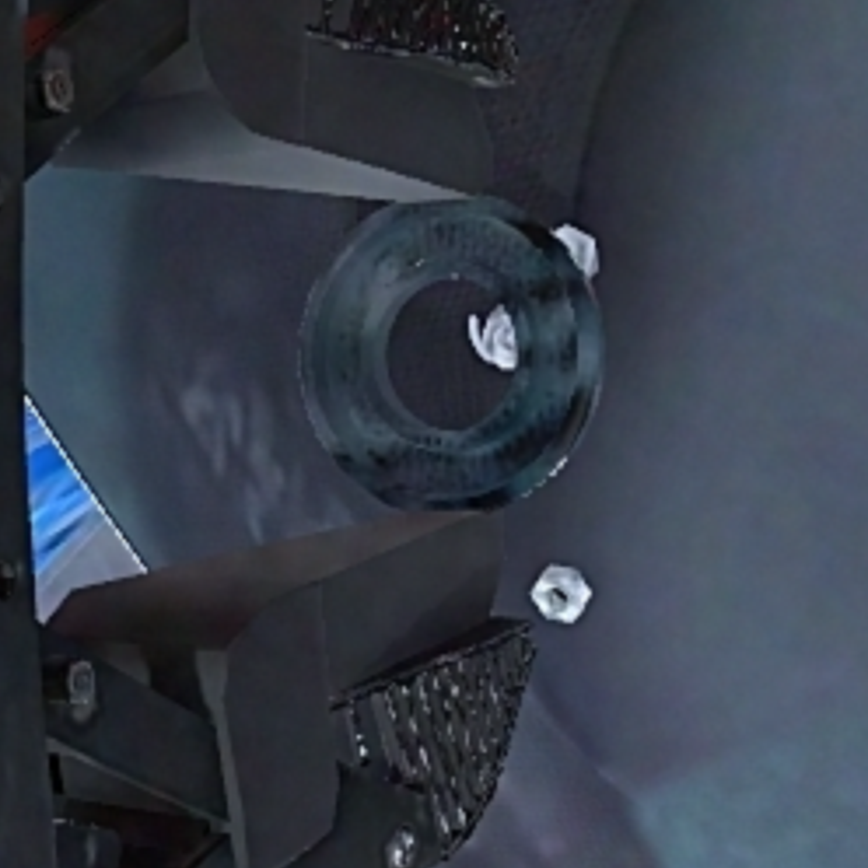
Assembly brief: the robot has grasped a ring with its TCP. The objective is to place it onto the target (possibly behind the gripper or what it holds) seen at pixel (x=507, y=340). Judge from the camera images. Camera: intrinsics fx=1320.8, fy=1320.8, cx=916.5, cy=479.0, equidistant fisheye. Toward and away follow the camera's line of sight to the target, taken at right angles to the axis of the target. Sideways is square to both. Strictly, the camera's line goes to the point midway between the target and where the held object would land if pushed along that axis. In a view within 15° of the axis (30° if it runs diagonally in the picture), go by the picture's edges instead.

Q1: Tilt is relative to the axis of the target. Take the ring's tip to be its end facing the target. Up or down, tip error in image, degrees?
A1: Down 12°
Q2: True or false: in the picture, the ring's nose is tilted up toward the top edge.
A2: False
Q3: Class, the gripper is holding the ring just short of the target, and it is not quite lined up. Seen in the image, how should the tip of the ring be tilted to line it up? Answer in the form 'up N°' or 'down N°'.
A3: up 12°
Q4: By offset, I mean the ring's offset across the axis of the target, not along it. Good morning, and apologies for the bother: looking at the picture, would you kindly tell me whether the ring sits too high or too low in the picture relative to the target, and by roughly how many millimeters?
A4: Too high, by 3 mm
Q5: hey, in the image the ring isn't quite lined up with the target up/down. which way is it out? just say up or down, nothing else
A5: up
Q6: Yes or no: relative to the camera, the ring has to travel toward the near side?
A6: Yes
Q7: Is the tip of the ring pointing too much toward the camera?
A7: No
